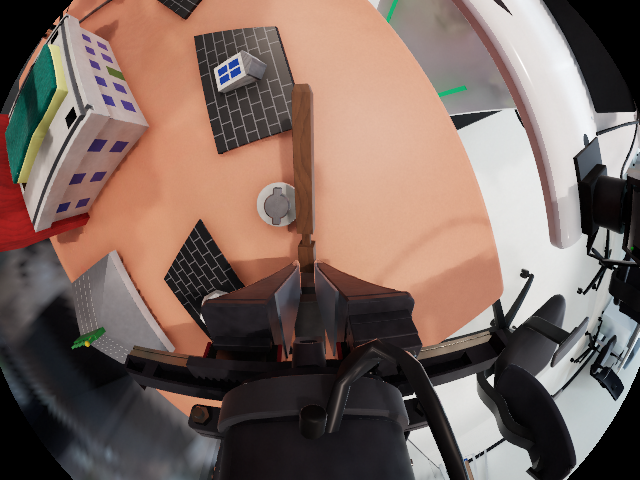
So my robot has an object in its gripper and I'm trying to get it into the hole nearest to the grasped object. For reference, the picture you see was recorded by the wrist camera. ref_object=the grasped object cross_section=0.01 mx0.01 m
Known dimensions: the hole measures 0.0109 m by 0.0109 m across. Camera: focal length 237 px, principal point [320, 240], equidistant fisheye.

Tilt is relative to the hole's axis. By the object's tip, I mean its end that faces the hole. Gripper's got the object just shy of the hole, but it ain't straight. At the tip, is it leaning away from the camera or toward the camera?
Away
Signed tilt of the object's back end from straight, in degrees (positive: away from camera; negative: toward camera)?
-13°
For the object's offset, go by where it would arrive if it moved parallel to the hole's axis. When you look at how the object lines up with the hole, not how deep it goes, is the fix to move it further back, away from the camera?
No
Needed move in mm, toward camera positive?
3.4 mm
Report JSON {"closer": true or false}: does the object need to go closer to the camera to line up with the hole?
{"closer": true}
